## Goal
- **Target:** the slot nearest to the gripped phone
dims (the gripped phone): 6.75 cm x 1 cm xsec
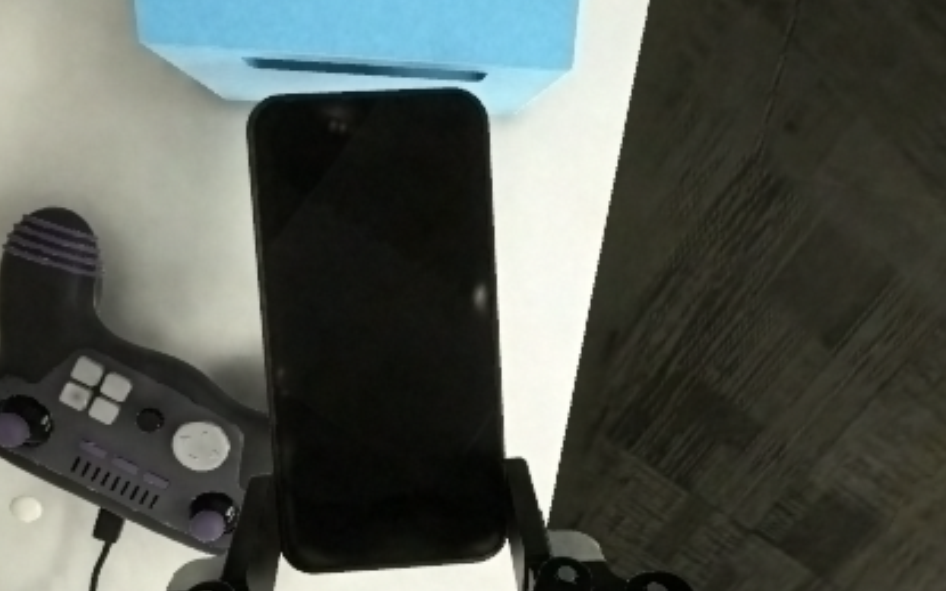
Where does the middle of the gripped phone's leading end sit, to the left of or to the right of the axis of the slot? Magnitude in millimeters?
0.0 mm

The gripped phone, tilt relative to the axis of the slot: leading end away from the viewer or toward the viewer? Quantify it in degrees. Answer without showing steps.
14 degrees away

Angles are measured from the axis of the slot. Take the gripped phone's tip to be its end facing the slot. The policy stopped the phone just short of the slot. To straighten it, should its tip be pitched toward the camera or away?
Its tip should be pitched toward the camera.

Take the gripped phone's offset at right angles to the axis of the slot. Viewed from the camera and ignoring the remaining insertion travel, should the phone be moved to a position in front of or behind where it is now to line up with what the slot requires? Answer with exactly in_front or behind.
behind

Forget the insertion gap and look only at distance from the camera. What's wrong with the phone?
Too close to the camera.

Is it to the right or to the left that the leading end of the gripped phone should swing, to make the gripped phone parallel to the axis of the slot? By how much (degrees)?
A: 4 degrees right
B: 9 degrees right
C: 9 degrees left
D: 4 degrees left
A

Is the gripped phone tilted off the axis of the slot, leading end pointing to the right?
No

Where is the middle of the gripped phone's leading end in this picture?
(367, 96)

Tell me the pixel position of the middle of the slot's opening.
(367, 70)

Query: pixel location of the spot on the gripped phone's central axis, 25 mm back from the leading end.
(373, 187)

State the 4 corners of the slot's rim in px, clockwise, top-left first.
(239, 56), (488, 72), (481, 82), (250, 68)

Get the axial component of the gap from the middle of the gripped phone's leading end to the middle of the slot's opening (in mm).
9.0

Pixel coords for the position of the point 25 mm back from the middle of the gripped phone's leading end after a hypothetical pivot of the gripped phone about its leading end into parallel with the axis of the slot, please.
(367, 190)

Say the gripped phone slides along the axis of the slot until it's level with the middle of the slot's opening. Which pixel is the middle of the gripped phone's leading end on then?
(367, 60)
